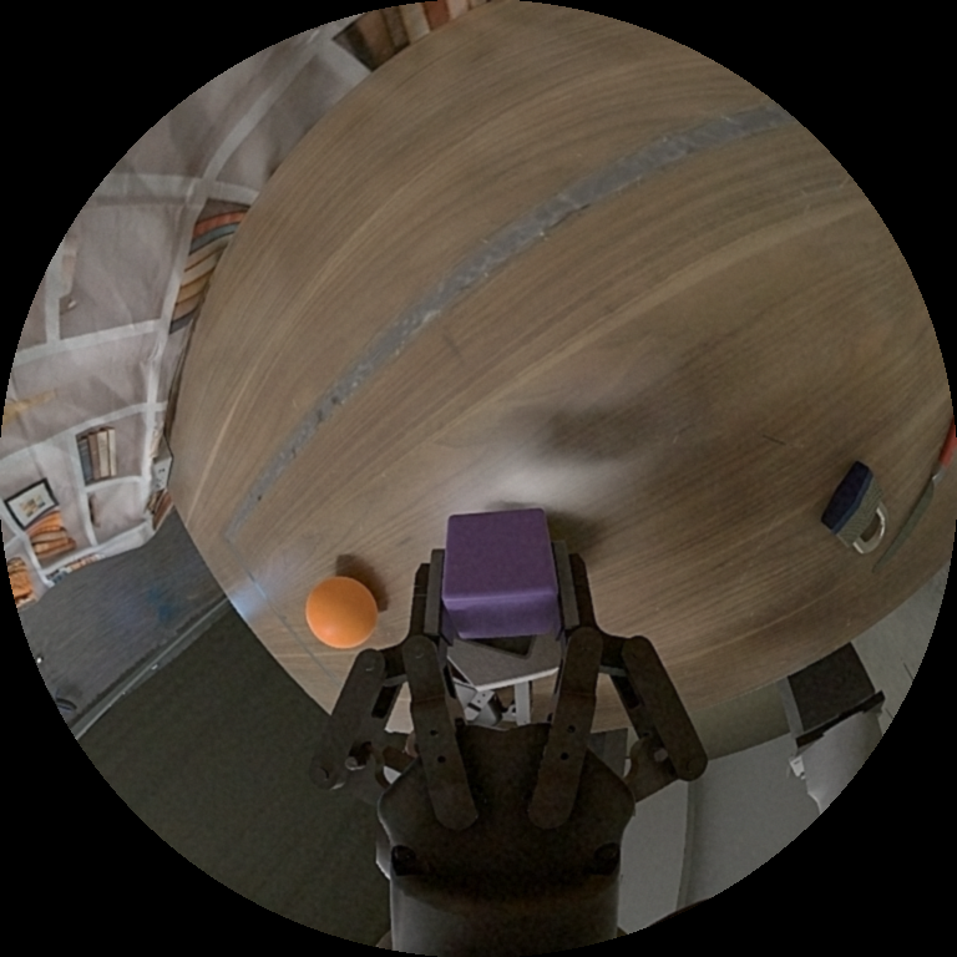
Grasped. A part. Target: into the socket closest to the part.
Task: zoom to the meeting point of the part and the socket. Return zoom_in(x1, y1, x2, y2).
zoom_in(410, 530, 590, 710)
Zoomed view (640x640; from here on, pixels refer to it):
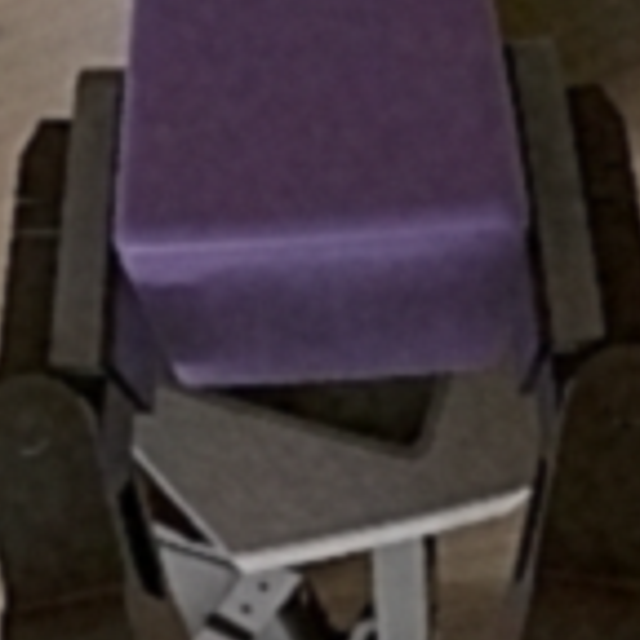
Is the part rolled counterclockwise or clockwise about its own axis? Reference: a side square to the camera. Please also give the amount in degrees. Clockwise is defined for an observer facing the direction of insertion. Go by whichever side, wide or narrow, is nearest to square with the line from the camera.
Clockwise, 4°
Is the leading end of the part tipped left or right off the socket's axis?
Right
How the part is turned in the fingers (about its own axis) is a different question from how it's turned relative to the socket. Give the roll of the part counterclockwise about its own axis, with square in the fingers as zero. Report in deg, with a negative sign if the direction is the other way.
1
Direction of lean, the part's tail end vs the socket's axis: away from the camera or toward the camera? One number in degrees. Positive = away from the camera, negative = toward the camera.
7
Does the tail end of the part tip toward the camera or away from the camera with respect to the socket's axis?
Away
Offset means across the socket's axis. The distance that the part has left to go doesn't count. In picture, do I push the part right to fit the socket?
No
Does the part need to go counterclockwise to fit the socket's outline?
No
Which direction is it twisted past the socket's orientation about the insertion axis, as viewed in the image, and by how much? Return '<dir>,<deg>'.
counterclockwise,20
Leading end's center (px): (333, 244)
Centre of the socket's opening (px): (324, 292)
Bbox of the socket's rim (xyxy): [153, 146, 486, 450]
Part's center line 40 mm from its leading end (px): (312, 74)
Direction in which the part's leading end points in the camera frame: [0.12, 0.74, 0.66]
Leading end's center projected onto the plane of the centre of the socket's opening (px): (336, 307)
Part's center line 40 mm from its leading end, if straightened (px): (328, 114)
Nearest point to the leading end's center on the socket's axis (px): (320, 227)
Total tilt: 8°
